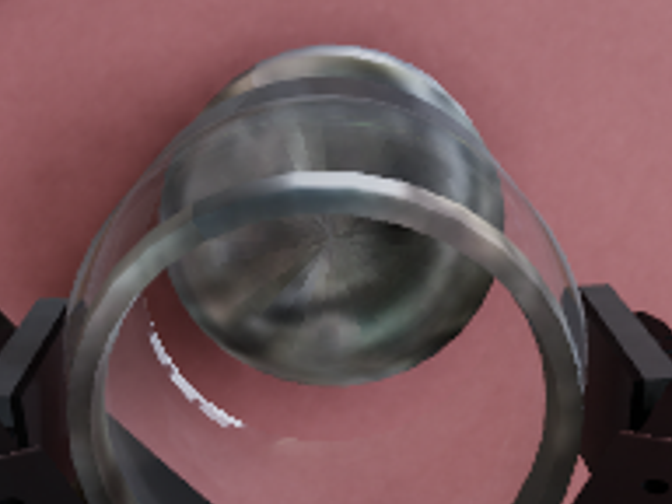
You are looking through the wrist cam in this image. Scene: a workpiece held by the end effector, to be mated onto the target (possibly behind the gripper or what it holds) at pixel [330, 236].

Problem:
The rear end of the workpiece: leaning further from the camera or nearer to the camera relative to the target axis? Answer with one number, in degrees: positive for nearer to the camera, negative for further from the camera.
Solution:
0.8
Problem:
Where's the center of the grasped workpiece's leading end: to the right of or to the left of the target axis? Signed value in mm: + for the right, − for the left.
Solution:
-0.5
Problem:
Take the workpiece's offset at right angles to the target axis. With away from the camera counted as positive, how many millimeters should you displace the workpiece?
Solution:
-4.8 mm
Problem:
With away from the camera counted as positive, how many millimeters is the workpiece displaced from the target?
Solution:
4.8 mm
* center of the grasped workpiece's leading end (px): [325, 279]
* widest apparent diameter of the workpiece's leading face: 382 px
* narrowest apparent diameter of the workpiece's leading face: 360 px
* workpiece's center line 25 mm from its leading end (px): [325, 329]
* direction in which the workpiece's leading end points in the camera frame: [-0.02, -0.16, 0.99]
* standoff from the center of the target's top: 11.5 mm
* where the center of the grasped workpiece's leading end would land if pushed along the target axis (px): [326, 259]
